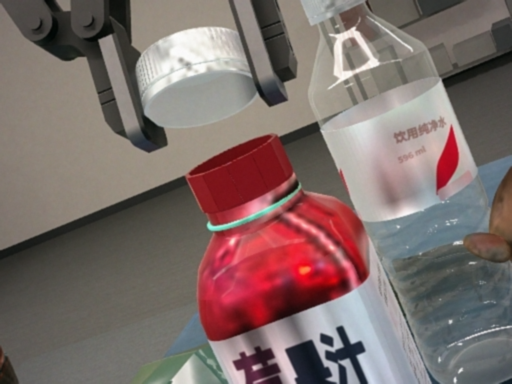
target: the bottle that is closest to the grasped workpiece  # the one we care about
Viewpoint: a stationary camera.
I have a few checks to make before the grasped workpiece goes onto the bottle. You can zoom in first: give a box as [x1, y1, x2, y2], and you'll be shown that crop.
[150, 20, 360, 230]
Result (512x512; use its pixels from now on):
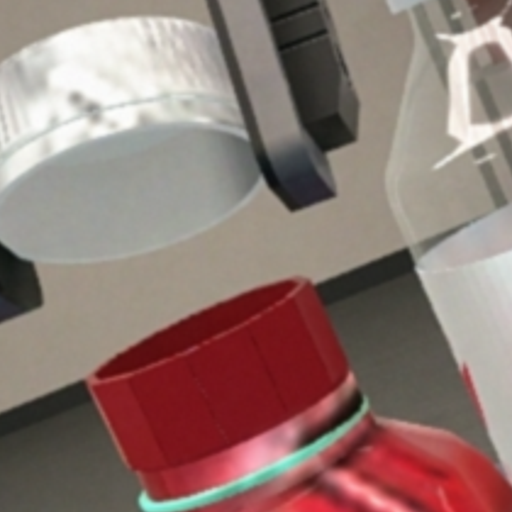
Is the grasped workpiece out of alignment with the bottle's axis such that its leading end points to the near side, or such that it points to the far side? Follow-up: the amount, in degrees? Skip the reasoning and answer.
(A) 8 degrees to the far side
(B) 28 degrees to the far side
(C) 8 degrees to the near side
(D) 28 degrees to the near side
D
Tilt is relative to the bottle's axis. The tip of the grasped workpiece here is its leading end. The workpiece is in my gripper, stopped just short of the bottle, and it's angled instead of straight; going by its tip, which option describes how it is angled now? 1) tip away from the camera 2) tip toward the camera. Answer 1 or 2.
2
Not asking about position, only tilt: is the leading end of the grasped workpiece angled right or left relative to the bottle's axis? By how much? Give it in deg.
9 degrees left
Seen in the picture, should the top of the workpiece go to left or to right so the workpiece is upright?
left
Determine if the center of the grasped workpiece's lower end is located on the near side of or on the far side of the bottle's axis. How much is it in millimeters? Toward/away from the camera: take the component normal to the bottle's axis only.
Hard to tell from this view: somewhere between 1 mm to the near side and 10 mm to the far side. I'd look again from closer, or from another side.
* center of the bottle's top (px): (196, 329)
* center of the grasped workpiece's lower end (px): (130, 197)
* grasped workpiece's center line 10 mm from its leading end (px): (113, 132)
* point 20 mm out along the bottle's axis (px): (134, 197)
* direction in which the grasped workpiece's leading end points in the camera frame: [0.26, 0.92, -0.30]
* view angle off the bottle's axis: 82 degrees
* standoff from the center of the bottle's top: 20 mm
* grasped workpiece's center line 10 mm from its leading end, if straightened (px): (99, 129)
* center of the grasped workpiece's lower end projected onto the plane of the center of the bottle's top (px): (193, 330)
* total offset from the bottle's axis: 1 mm
